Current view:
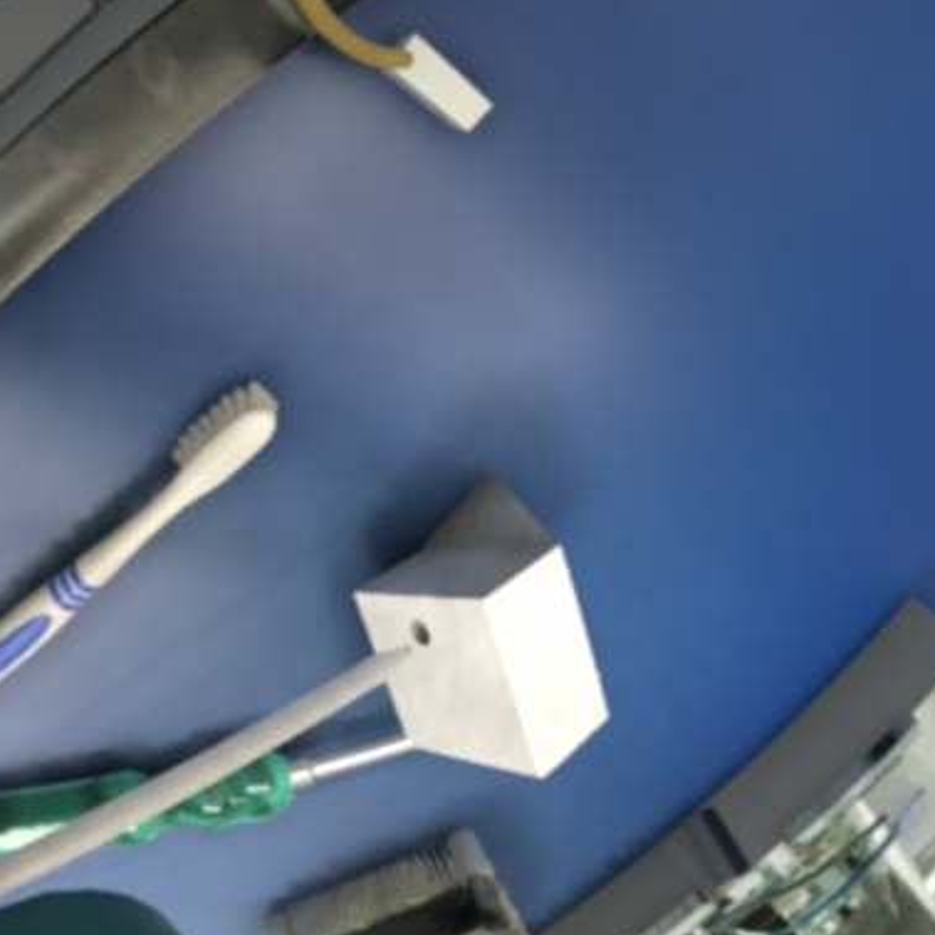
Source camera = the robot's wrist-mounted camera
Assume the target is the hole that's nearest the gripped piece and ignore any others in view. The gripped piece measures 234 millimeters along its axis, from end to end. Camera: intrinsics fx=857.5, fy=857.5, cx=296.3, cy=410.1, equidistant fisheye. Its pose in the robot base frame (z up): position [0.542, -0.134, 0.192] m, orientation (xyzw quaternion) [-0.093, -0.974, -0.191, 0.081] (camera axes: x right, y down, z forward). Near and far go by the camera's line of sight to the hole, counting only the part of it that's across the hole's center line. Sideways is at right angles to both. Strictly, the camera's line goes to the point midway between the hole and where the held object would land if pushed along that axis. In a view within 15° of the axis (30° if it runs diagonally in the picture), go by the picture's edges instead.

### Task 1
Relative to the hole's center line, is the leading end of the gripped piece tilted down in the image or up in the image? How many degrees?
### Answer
1° down
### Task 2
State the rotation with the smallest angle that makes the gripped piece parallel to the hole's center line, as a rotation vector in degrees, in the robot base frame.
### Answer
[-3, 4, 5]
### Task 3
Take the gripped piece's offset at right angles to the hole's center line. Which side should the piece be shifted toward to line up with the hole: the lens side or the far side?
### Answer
the far side
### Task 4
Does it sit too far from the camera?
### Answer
No.
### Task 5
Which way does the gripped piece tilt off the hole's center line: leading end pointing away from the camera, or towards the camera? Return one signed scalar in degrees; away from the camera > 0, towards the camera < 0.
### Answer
7
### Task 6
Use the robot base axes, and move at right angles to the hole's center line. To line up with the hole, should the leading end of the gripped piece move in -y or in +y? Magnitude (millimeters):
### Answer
2.3 mm +y
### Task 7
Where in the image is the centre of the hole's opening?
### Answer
(420, 632)
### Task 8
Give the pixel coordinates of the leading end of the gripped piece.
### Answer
(410, 648)
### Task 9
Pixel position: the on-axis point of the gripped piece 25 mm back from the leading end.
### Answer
(332, 696)
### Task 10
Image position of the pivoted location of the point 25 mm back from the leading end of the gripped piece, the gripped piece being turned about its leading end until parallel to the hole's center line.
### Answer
(328, 702)
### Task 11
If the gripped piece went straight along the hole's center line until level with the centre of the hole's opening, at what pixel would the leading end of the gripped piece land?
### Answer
(434, 632)
